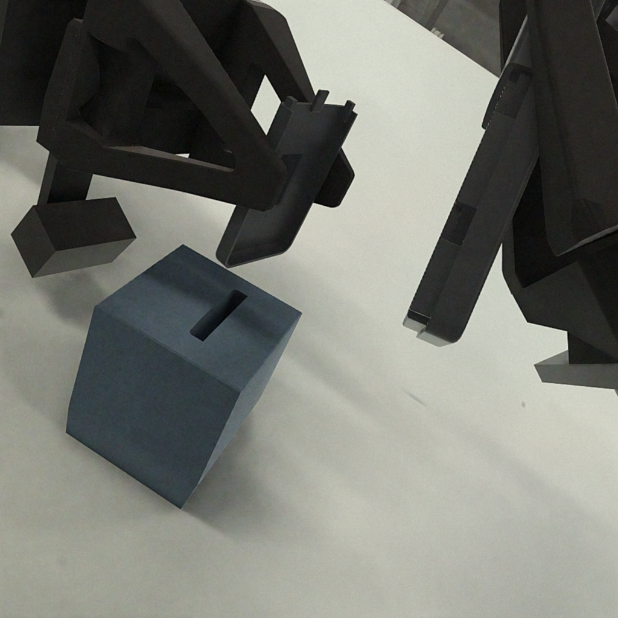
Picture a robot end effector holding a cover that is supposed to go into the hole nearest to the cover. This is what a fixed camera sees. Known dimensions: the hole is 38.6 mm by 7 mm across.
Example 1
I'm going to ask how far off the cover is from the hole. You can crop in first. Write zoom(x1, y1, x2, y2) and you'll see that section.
zoom(120, 70, 470, 420)
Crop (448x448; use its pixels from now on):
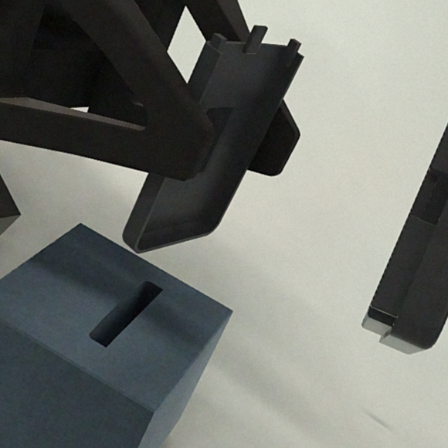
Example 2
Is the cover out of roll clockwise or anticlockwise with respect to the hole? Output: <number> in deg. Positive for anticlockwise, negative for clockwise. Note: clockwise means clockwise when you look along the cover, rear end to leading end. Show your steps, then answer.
Across its leading end, its midline runs from [159, 231] to [175, 244]
Matched to the hole, that would run from [157, 231] to [176, 243]
So it's rolled about 17° clockwise
=> -17
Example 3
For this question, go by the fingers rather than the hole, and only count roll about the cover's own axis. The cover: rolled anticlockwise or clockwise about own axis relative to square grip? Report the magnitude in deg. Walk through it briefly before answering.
Across its leading end, its midline runs from [159, 231] to [175, 244]
Square in the fingers, that would run from [159, 231] to [174, 244]
So it's rolled about 1° anticlockwise
=> Anticlockwise, 1 degree
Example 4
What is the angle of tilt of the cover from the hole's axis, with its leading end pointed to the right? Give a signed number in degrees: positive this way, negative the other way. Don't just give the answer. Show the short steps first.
Leading end at [167, 237]
50 mm back along its center line: [243, 76]
If it were straight, that would be at [234, 74]
The difference has a component of 9.1 px to the right
At about 4.1 px/mm, that's 9.1 / 4.1 = 2.2 mm
Its rear end leans asin(2.2 / 50) = 3° that way, so its leading end points to the left
=> -3
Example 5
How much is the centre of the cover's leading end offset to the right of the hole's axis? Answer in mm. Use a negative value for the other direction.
2.8
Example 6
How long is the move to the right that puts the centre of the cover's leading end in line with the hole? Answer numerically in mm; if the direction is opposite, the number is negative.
-2.8
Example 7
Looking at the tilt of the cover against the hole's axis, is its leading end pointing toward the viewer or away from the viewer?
Toward
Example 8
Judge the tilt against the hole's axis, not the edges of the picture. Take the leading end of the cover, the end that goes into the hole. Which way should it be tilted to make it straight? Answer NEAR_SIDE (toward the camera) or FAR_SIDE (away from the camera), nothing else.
FAR_SIDE
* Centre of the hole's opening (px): [126, 310]
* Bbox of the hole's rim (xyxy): [91, 282, 161, 345]
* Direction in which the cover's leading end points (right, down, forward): [-0.42, 0.75, 0.50]
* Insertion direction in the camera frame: [-0.38, 0.75, 0.54]
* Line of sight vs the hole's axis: 54 degrees
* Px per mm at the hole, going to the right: 3.4
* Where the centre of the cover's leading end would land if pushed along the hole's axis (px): [135, 316]
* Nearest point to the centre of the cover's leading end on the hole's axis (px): [158, 232]
